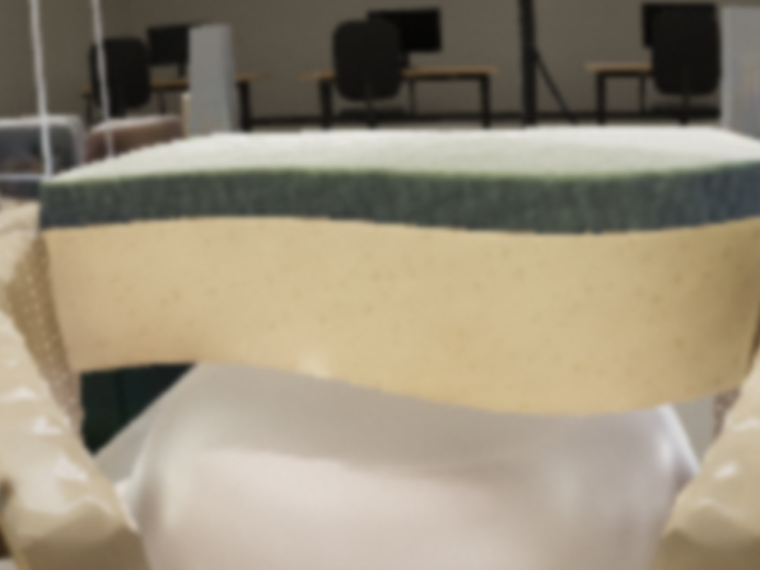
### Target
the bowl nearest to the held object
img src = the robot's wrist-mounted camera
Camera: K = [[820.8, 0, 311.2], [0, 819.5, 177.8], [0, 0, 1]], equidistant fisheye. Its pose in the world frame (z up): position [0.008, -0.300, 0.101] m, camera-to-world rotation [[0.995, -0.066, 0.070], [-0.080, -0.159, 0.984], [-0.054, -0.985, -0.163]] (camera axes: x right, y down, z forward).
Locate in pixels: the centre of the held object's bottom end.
[408, 323]
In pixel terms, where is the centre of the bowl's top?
[412, 373]
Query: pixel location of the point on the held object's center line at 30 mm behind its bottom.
[402, 147]
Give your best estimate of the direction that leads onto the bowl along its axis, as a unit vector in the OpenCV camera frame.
[0.05, 0.99, 0.16]
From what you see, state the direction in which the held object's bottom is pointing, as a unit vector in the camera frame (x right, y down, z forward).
[0.06, 0.99, 0.12]
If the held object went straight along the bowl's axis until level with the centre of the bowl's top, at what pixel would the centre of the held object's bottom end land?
[409, 354]
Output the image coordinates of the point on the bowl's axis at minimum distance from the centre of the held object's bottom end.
[411, 341]
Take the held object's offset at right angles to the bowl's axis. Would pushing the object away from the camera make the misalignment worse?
Yes
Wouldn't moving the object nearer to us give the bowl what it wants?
Yes
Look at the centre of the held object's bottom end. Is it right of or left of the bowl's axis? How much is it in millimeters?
left, 0.5 mm
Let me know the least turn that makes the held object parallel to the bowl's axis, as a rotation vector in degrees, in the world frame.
[3, 0, 0]
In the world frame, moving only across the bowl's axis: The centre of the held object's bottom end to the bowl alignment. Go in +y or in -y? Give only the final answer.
-y
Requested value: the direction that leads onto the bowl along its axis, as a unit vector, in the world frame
[0.00, 0.00, -1.00]
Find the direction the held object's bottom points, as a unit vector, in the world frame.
[0.00, -0.05, -1.00]
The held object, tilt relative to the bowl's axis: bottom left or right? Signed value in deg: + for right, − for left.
0
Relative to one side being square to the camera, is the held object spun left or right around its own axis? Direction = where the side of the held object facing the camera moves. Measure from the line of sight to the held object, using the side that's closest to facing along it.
left
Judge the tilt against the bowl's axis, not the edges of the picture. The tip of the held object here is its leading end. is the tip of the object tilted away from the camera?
no
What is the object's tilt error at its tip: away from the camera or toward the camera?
The tip is off by 3° toward the camera.
